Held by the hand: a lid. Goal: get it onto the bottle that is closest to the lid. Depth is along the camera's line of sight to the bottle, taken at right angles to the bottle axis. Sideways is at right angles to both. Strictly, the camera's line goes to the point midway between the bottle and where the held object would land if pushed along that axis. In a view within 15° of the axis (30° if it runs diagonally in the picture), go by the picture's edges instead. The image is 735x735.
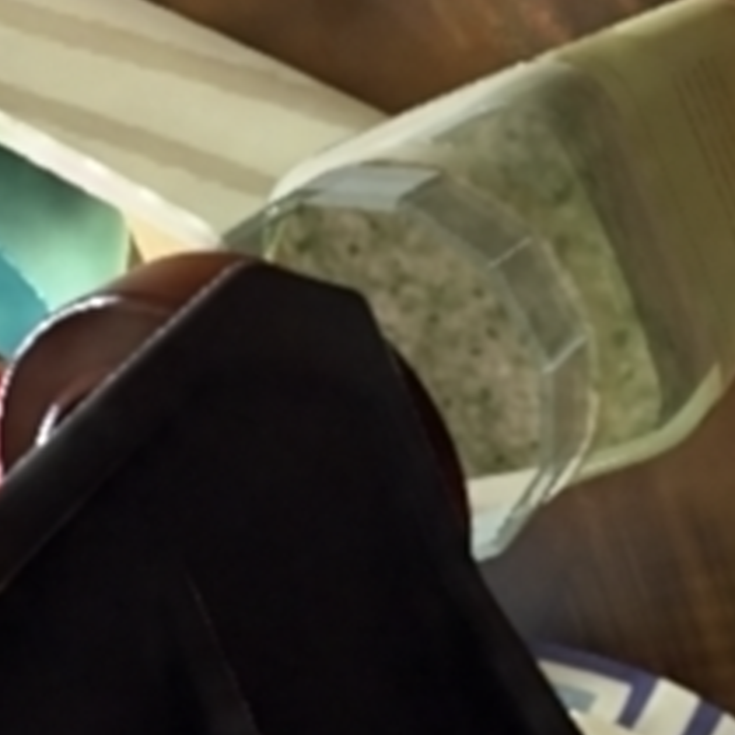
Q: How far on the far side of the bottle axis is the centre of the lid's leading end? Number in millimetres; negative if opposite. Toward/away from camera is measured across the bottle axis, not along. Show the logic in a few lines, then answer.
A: Leading end at (254, 479), bottle at (361, 391)
Gap along the axis ≈ 8.0 mm
Pushed straight on, it lands at (299, 444)
Its miss has a component of 81.3 px away from the camera
Scale that way ≈ 8.19 px/mm
Offset = 81.3 / 8.19 = 9.9 mm
So: 9.9
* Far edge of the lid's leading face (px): (133, 573)
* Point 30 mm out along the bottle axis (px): (166, 541)
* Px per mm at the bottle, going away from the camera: 8.6
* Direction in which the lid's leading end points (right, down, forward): [0.58, -0.45, 0.68]
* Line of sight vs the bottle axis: 38 deg
